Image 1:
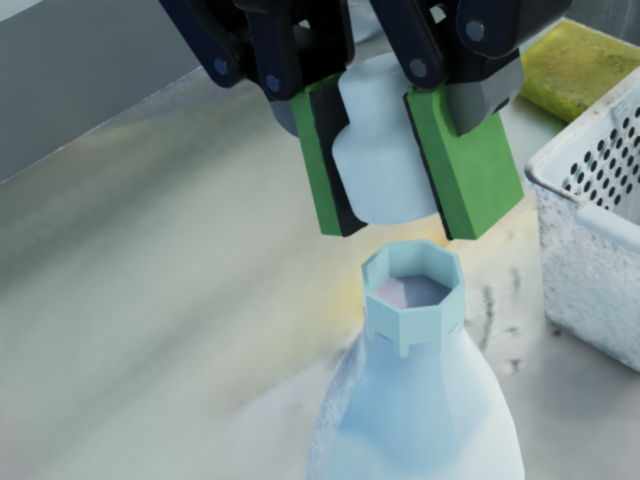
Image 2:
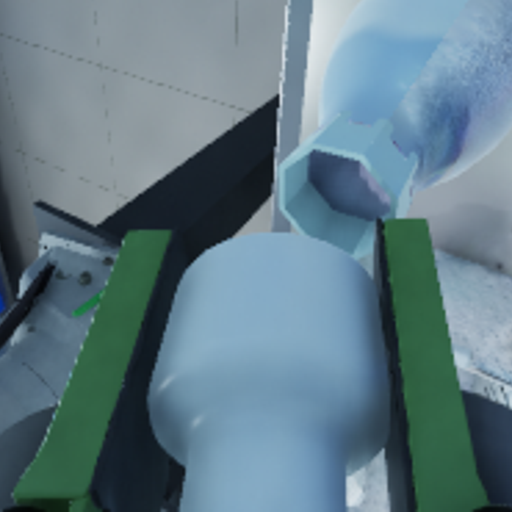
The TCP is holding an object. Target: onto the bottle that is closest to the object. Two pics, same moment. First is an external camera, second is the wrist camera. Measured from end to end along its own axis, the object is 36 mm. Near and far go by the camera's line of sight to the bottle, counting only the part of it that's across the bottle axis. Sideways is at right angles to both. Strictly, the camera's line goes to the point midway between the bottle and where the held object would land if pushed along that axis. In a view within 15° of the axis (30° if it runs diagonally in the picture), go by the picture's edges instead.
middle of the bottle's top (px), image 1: [412, 274]
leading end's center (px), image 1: [418, 193]
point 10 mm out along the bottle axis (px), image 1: [412, 248]
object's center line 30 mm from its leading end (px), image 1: [380, 88]
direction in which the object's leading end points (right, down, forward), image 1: [0.35, 0.85, 0.40]
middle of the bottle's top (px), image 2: [333, 204]
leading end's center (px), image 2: [278, 304]
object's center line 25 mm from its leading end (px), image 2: [267, 468]
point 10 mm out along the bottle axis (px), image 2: [314, 231]
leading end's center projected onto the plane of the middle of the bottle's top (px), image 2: [336, 217]
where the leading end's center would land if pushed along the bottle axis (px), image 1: [418, 265]
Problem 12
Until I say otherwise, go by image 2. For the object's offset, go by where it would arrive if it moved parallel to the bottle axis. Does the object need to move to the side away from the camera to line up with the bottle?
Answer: No
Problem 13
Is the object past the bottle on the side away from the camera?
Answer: Yes
